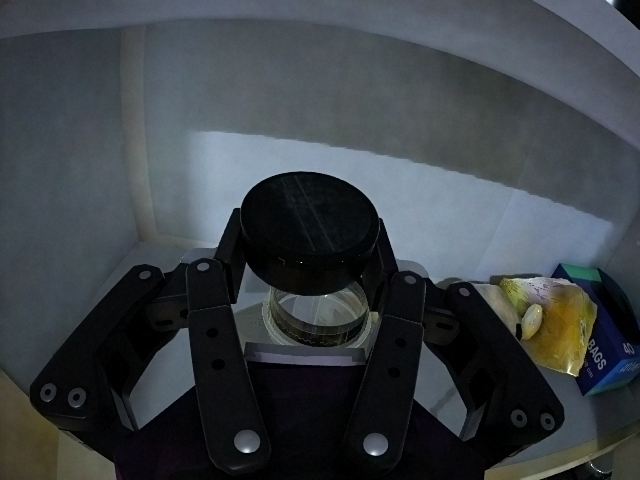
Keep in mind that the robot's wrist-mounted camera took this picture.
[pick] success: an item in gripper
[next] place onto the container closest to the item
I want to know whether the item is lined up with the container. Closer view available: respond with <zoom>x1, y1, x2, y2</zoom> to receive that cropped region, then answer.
<zoom>190, 180, 410, 400</zoom>
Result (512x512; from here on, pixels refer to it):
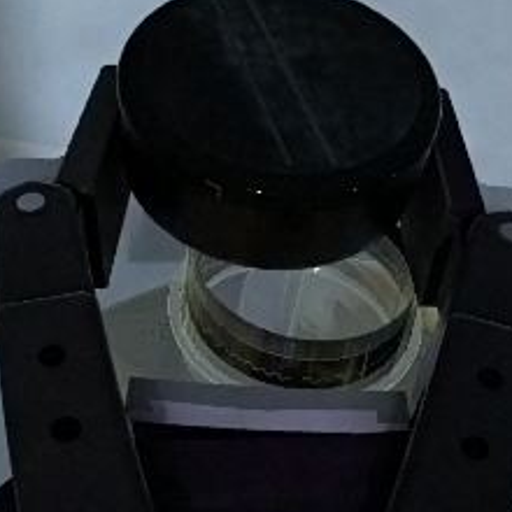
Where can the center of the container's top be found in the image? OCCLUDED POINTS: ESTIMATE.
[308, 252]
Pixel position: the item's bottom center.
[270, 147]
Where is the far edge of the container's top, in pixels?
[318, 180]
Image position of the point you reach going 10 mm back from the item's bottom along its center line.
[276, 108]
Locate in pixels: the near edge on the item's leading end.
[243, 269]
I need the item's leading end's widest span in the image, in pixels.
296
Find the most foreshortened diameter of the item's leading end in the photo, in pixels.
216
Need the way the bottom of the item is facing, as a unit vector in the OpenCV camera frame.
[-0.14, 0.69, 0.71]
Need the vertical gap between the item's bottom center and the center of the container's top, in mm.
23
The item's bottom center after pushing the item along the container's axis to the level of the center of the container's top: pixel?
[257, 238]
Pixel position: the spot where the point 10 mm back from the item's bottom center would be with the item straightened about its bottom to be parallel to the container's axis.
[277, 101]
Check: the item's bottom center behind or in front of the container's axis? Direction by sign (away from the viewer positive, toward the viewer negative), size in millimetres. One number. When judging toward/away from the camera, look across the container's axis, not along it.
2
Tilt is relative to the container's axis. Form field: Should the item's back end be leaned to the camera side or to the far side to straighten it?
The back end should be leaned 11° to the far side.
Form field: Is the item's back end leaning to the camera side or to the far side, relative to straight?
The back end leans 11° to the camera side.
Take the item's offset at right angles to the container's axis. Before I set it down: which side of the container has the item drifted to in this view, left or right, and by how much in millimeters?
Left, 11 millimeters
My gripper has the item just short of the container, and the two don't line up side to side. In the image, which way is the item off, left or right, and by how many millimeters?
Left, 11 mm
